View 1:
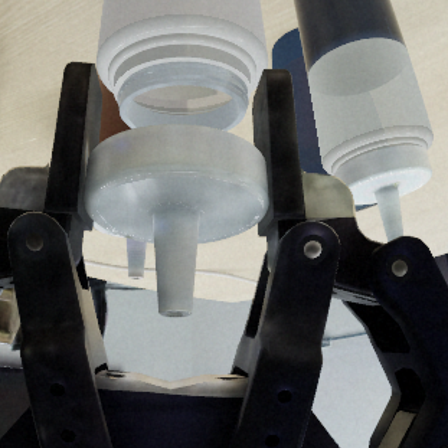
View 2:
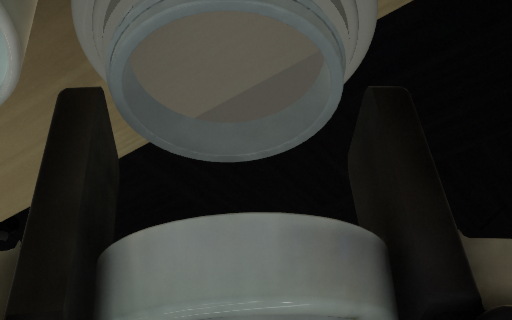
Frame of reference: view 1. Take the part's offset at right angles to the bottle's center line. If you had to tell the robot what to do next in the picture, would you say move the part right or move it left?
I'd say move it right.
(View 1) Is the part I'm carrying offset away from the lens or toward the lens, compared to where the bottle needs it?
It's offset toward the lens.
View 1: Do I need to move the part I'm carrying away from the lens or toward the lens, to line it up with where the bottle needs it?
I need to move it away from the lens.
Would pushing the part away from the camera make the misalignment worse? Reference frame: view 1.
No
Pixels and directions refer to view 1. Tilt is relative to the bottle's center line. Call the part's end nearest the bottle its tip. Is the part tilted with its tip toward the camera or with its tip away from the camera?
It's tilted 8° with its tip away from the camera.
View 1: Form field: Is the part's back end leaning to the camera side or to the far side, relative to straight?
The back end leans 8° to the camera side.
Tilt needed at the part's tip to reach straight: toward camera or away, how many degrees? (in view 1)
Toward, 8°
